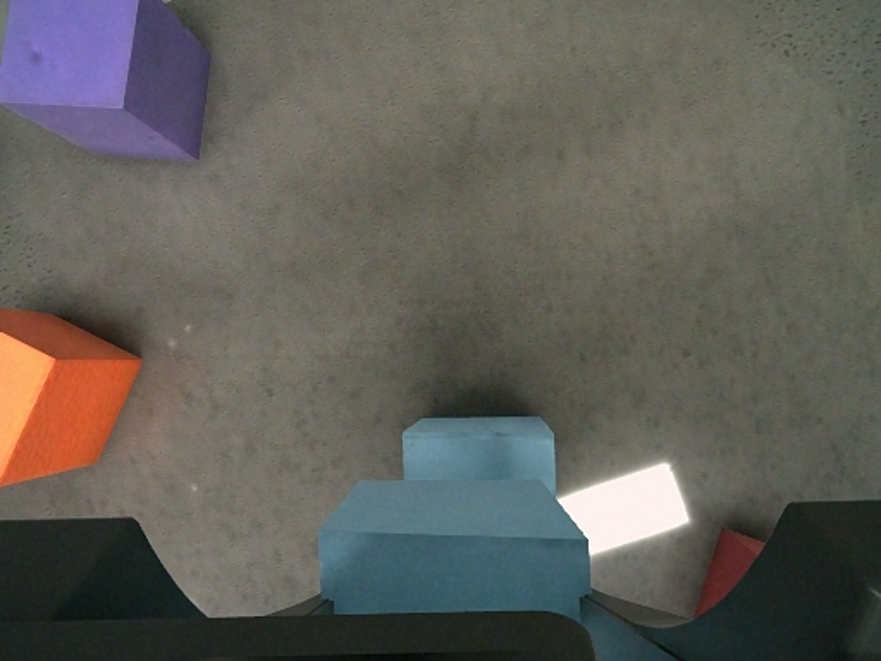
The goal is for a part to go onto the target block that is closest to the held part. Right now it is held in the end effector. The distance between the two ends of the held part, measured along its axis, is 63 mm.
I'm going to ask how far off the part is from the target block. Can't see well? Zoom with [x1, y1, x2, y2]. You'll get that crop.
[250, 321, 590, 661]
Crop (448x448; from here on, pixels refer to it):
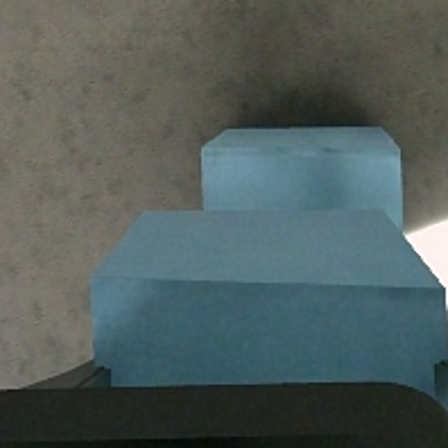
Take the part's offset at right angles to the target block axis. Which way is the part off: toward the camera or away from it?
Away from the camera, 10.4 mm.
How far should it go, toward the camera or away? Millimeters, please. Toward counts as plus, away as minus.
+10.4 mm
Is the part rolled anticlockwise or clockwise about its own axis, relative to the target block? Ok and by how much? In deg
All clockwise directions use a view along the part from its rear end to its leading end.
0.5° clockwise
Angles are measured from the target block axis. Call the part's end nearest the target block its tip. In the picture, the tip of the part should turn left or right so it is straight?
right
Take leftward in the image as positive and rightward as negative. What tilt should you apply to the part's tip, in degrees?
-4.5°
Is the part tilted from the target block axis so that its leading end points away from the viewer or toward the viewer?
away
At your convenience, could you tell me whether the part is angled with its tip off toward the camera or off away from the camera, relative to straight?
Away
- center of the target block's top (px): (302,256)
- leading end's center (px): (265,329)
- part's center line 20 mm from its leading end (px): (266,361)
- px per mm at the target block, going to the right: 3.4
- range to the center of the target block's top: 22.2 cm
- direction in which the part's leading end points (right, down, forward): [0.01, 0.09, 1.00]
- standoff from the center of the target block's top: 32.2 mm
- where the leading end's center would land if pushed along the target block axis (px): (274,287)
